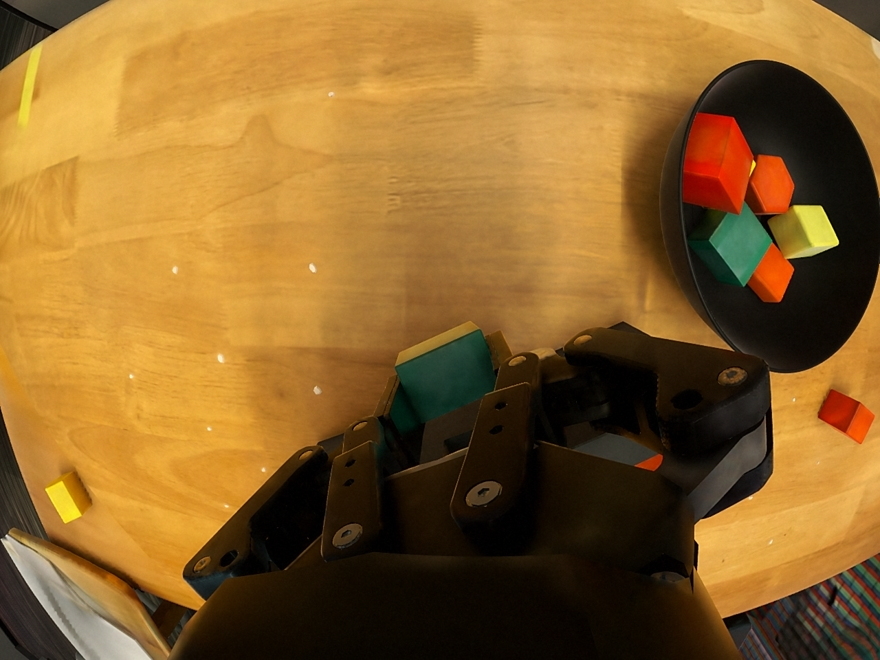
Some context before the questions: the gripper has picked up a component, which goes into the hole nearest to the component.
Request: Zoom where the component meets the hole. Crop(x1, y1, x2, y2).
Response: crop(390, 250, 620, 480)
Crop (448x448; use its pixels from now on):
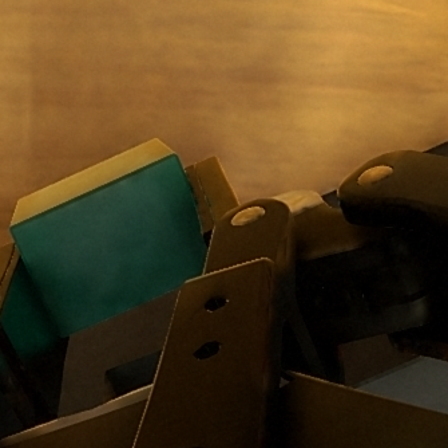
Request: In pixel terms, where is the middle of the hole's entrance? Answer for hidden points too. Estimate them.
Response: (178, 376)
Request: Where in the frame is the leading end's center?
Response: (135, 282)
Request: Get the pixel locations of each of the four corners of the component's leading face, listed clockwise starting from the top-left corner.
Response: (61, 294), (199, 232), (225, 267), (59, 341)
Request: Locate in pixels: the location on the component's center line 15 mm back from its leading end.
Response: (105, 217)
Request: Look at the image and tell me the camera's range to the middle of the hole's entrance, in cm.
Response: 17.7 cm
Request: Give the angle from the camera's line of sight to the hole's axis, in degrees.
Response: 64°
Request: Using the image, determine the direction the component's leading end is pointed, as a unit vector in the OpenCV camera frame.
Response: [0.41, 0.90, 0.12]
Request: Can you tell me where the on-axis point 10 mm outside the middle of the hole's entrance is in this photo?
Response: (160, 338)
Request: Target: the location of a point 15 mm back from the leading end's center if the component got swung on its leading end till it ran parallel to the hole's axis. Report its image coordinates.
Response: (106, 218)
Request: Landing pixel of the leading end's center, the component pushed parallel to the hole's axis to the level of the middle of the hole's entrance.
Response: (179, 378)
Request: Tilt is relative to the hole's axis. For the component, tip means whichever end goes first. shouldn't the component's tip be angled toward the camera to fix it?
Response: no
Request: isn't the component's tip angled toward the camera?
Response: yes
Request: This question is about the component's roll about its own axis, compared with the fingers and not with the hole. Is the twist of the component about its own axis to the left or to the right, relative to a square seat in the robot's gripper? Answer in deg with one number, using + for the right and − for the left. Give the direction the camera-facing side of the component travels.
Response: 7
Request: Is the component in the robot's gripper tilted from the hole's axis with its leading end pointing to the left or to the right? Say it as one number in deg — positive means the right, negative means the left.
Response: 0
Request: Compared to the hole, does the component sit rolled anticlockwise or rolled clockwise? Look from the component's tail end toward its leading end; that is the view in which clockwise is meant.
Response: Anticlockwise
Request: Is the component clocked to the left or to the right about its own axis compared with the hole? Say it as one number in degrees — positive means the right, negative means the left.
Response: 7
